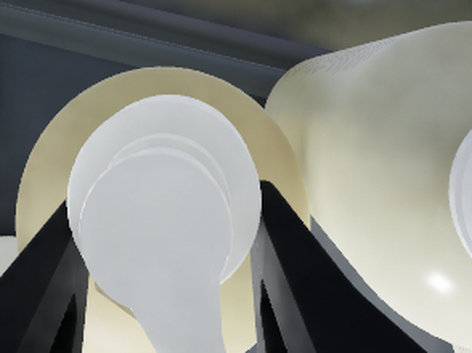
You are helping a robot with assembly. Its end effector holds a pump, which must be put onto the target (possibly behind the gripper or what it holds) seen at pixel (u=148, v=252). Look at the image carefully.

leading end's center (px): (169, 179)
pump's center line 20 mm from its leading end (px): (163, 200)
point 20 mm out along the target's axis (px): (137, 284)
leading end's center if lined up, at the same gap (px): (143, 267)
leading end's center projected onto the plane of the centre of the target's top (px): (172, 171)

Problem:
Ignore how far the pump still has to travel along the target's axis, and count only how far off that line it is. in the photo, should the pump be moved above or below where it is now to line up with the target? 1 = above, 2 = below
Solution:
2

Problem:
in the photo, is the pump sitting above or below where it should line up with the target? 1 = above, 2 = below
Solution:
1

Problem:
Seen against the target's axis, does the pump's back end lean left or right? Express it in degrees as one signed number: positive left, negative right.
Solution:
-1

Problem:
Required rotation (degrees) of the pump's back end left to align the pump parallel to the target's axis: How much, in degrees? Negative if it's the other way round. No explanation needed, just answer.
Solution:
1

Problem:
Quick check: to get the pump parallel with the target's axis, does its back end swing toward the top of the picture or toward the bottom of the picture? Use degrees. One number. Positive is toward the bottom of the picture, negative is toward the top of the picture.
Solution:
-1

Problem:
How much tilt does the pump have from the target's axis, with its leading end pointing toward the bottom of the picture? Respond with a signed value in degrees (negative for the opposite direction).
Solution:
-1
